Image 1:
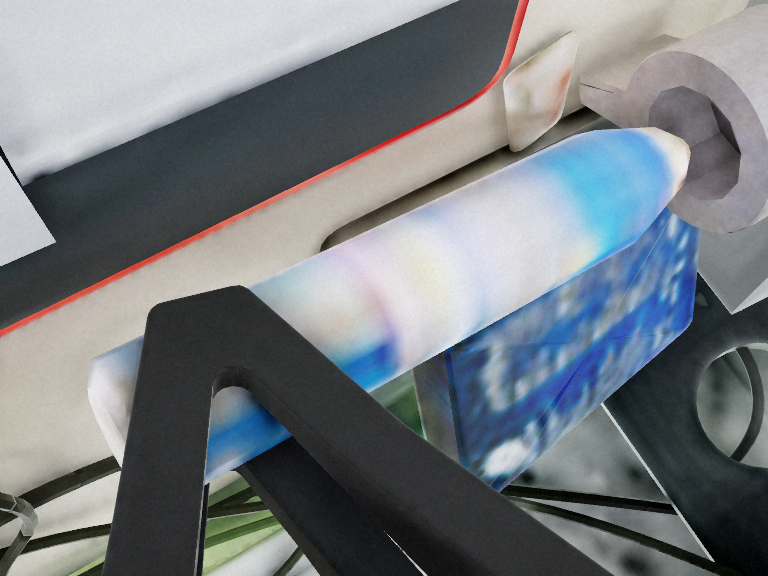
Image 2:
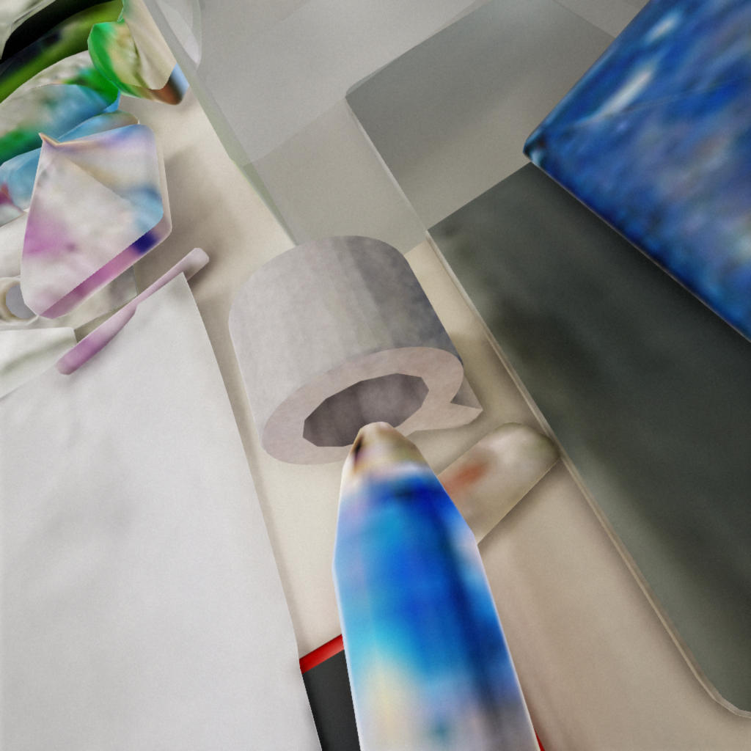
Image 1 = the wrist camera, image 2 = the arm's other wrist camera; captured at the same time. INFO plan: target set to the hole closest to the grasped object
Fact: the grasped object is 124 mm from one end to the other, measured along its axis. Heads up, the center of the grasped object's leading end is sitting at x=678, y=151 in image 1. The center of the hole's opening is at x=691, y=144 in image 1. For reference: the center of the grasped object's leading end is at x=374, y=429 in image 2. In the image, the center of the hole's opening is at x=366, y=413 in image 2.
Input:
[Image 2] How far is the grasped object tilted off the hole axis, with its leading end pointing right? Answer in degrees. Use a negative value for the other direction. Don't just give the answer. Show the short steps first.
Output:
Leading end at x=374, y=429
30 mm back along its center line: x=414, y=600
If it were straight, that would be at x=440, y=591
The difference has a component of 27.7 px left
At about 6.36 px/mm, that's 27.7 / 6.36 = 4.4 mm
Its rear end leans asin(4.4 / 30) = 8° that way, so its leading end points right
=> 8

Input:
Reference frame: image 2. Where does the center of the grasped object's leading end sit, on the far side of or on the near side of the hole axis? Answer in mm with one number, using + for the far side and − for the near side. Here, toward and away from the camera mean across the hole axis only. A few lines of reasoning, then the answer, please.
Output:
Image 2: leading end at x=374, y=429, hole at x=366, y=413
Image 1: leading end at x=678, y=151, hole at x=691, y=144
Let g be the gap along the axis, d the offset away from image 2's camera, and s the offset to the right in image 2
s ≈ 0.2 mm
In image 2 it looks 3.2 mm out along the axis: 0.91 g + 0.42 d = 3.2
In image 1 it looks -0.1 mm across the axis (down is positive): -0.99 d + 0.11 s = -0.1
Solving: g = 3.5 mm, d = 0.1 mm
=> 0.1
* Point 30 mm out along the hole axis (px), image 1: x=579, y=204
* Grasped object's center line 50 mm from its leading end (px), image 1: x=497, y=243
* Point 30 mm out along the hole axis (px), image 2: x=430, y=570
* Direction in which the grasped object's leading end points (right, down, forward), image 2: [-0.21, -0.85, 0.49]
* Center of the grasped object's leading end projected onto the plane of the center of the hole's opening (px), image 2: x=368, y=413
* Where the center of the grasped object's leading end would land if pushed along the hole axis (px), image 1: x=690, y=144

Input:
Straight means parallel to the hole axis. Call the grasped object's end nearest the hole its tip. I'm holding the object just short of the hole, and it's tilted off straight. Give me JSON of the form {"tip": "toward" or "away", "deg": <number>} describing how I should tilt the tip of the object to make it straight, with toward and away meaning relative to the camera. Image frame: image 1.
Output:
{"tip": "toward", "deg": 8}

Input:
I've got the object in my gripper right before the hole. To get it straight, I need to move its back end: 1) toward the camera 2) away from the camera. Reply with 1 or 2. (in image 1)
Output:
2

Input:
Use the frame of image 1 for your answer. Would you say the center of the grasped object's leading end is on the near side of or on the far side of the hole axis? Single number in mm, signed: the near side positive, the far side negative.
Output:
-0.2
